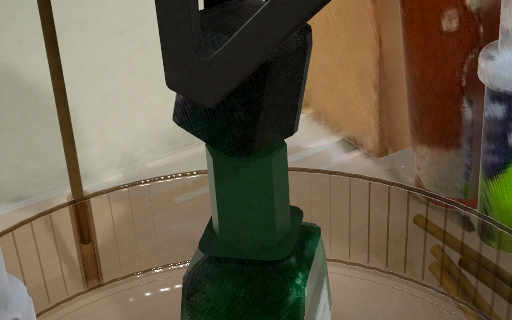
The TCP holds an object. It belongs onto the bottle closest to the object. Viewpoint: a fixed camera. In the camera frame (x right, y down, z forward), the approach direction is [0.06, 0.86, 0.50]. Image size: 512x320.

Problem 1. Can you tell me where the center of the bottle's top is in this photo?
(245, 144)
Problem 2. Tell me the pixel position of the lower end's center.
(235, 122)
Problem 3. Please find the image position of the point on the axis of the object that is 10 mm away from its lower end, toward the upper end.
(240, 92)
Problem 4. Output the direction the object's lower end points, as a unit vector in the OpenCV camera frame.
[-0.15, 0.83, 0.54]
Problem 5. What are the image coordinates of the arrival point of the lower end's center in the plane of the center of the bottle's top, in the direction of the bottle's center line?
(236, 142)
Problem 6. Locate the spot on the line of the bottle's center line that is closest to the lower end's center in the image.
(244, 124)
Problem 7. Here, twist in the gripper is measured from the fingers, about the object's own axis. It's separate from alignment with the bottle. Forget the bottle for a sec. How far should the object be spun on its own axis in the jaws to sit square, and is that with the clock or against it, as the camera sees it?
23 degrees against the clock
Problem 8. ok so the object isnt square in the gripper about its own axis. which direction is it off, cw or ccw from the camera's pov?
cw
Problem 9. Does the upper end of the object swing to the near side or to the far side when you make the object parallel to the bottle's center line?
far side
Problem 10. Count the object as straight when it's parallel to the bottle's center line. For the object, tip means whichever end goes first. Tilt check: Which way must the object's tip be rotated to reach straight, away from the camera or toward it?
The tip must be rotated 4° toward the camera.
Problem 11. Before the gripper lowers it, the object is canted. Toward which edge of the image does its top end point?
Right
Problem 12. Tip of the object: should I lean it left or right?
Right.
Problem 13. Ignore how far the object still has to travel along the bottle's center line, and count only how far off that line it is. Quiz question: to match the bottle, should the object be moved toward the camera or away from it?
Toward it
